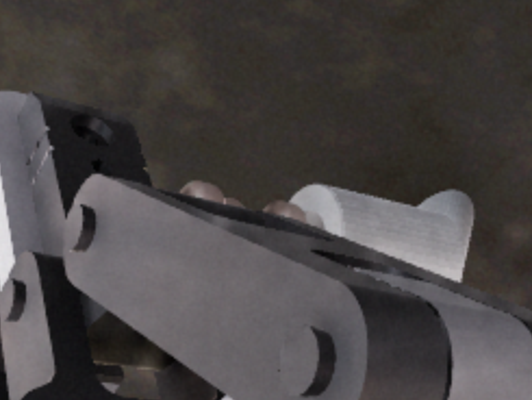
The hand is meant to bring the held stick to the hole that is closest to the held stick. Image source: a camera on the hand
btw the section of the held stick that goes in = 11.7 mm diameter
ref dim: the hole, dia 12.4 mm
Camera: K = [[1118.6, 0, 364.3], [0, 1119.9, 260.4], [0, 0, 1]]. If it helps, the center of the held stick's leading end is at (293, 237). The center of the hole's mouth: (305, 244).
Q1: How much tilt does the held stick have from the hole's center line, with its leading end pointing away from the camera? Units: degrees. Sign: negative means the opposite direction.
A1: -1
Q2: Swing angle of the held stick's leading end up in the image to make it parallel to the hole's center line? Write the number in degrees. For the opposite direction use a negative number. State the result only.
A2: 1
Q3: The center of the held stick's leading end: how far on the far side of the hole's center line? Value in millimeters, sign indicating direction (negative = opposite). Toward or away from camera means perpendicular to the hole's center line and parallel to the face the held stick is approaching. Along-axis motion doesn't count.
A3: 1.5
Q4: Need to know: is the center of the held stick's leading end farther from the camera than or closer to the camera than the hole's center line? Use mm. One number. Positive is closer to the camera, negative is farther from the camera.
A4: -1.5
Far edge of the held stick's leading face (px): (276, 234)
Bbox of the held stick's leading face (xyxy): [275, 205, 311, 269]
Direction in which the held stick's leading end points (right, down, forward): [0.80, 0.17, 0.57]
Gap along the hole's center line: 1.8 mm
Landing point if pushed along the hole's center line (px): (301, 239)
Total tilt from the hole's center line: 1 degree
